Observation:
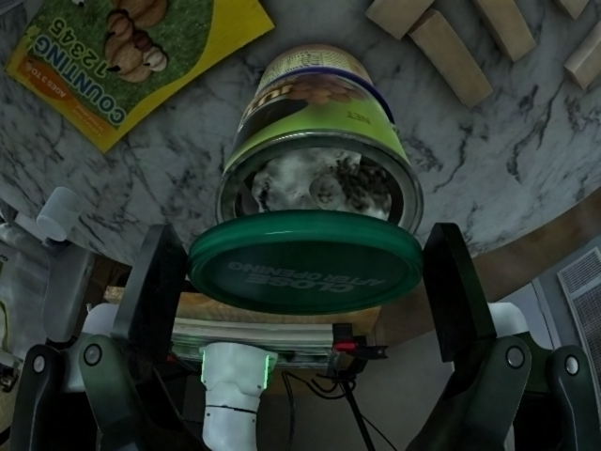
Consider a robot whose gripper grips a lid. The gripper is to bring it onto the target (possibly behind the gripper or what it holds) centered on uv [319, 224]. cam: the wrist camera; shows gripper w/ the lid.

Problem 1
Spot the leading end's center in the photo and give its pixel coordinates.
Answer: [305, 271]

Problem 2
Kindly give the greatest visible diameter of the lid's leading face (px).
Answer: 234

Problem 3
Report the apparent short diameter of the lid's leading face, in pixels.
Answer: 92

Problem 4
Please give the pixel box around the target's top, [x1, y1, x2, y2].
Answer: [214, 131, 424, 279]

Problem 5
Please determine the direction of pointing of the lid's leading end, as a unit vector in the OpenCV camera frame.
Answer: [0.00, -0.87, 0.49]

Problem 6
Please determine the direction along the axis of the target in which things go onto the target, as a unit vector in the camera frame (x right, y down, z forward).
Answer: [0.02, -0.76, 0.65]

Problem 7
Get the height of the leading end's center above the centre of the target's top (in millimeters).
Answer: 18.3

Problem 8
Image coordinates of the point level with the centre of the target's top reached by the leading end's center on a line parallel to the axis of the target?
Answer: [306, 233]

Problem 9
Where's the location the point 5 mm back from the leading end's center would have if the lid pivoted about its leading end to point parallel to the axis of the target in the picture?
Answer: [305, 282]

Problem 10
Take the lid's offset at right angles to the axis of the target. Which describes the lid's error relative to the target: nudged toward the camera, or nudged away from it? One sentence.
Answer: It's nudged away from the camera.

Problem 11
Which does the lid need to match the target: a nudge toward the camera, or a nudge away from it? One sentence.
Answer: It needs a nudge toward the camera.

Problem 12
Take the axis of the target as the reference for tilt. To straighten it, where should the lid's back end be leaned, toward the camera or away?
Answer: It should be leaned toward the camera.

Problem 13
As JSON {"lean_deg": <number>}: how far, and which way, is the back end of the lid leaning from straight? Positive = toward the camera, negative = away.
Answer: {"lean_deg": -11}

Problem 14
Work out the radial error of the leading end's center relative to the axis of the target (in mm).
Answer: 8.0
